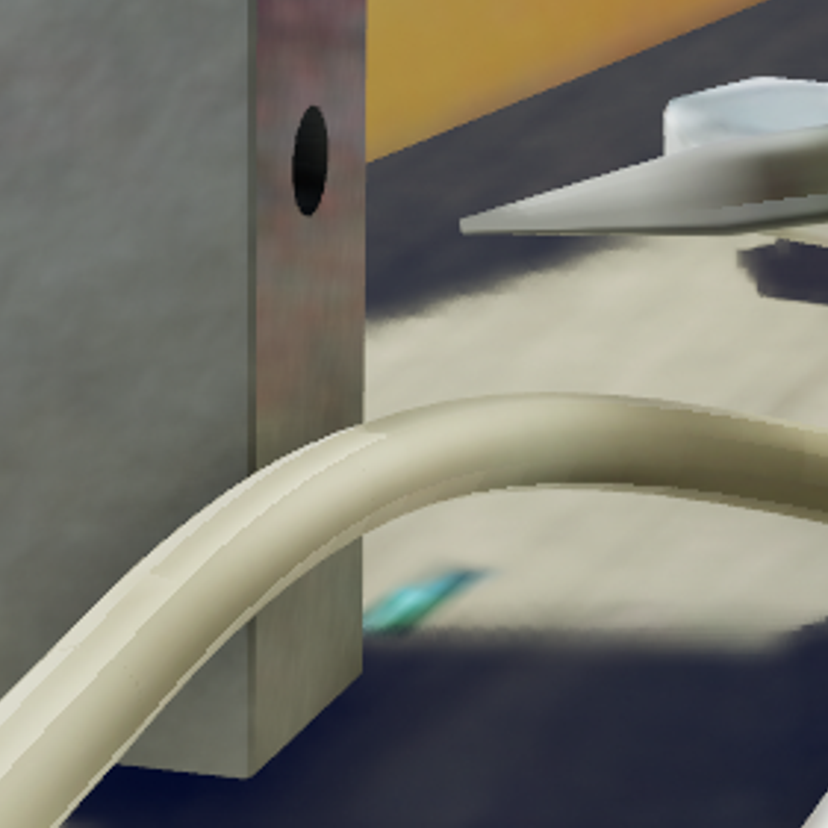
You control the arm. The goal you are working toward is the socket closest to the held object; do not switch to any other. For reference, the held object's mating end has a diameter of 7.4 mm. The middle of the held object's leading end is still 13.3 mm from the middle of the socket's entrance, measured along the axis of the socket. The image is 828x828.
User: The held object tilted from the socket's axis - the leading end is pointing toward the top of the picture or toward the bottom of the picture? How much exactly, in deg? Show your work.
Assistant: Leading end at x=461, y=226
20 mm back along its center line: x=723, y=188
If it were straight, that would be at x=721, y=243
The difference has a component of 54.8 px toward the top of the picture
At about 13.48 px/mm, that's 54.8 / 13.48 = 4.1 mm
Its tail end leans asin(4.1 / 20) = 12° that way, so its leading end points toward the bottom of the picture
=> down, 12 degrees
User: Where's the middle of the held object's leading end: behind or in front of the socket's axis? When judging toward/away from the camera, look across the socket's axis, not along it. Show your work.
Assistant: Leading end at x=461, y=226, socket at x=310, y=161
Gap along the axis ≈ 13.3 mm
Pushed straight in, it lands at x=294, y=215
Its miss has a component of 13.1 px toward the viewer
Scale that way ≈ 4.11 px/mm
Offset = 13.1 / 4.11 = 3.2 mm
=> in front
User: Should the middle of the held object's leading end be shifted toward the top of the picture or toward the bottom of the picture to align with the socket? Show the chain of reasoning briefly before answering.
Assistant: Leading end at x=461, y=226, socket at x=310, y=161
Gap along the axis ≈ 13.3 mm
Pushed straight in, it lands at x=294, y=215
Its miss has a component of 55.2 px toward the bottom of the picture
Scale that way ≈ 13.0 px/mm
Offset = 55.2 / 13.0 = 4.2 mm
=> up
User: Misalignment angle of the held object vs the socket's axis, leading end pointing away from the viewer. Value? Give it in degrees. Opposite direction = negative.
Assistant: -8
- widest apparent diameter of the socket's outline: 112 px
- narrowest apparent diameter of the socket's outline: 35 px
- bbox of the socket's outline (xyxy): [292, 105, 328, 216]
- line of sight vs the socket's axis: 72 degrees
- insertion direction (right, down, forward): [-0.95, -0.04, 0.30]
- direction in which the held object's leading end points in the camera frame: [-0.98, 0.15, 0.14]
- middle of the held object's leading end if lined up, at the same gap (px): x=476, y=171
